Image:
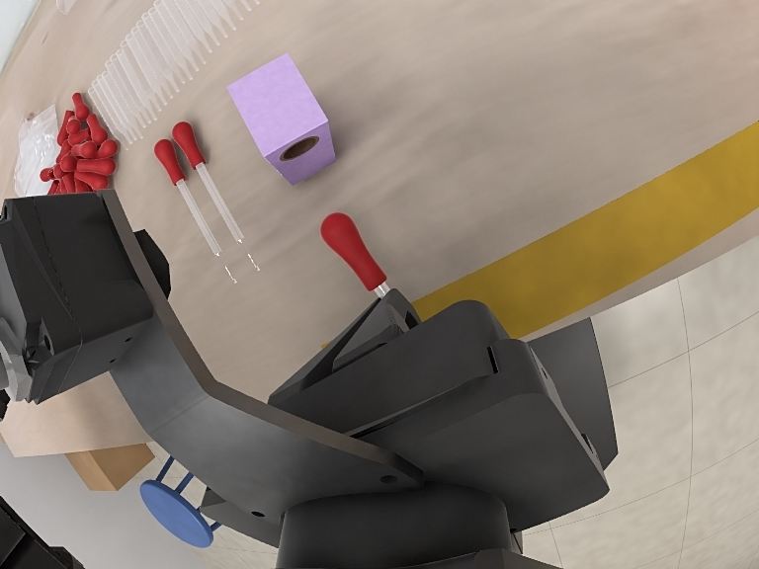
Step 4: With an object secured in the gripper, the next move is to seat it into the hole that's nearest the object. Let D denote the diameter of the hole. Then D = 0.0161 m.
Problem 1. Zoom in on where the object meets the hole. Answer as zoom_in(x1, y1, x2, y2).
zoom_in(210, 100, 460, 350)
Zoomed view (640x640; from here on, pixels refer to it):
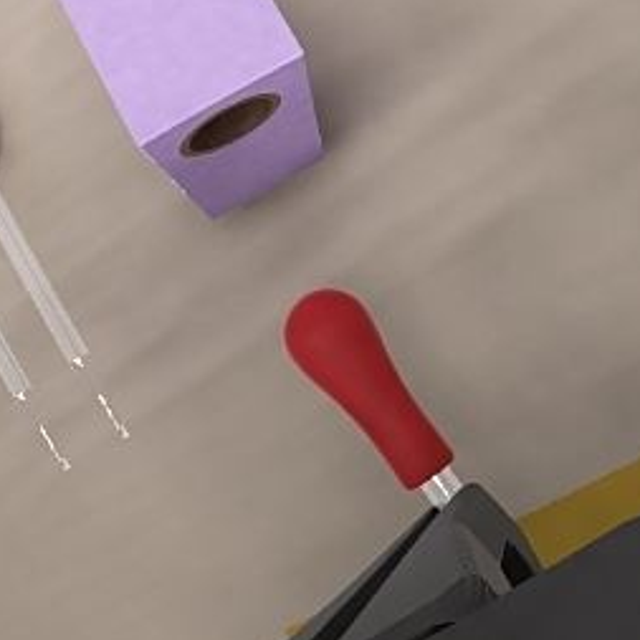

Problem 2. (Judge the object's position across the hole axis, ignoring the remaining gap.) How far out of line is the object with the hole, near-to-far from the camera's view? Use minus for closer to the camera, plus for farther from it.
+4.6 mm

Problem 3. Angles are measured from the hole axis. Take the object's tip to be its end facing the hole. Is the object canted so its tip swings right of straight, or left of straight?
Left

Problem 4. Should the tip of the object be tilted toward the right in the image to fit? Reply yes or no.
yes

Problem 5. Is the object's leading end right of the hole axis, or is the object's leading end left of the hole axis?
Left

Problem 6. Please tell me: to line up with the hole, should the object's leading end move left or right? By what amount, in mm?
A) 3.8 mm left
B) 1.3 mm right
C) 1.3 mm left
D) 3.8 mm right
D
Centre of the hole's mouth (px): (230, 125)
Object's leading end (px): (301, 297)
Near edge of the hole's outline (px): (223, 112)
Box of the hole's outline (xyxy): [188, 98, 272, 151]
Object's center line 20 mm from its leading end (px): (371, 391)
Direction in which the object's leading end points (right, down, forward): [-0.59, -0.80, -0.12]
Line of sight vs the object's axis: 83.2°
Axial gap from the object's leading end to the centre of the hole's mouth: 31.7 mm
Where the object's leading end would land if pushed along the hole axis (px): (215, 143)
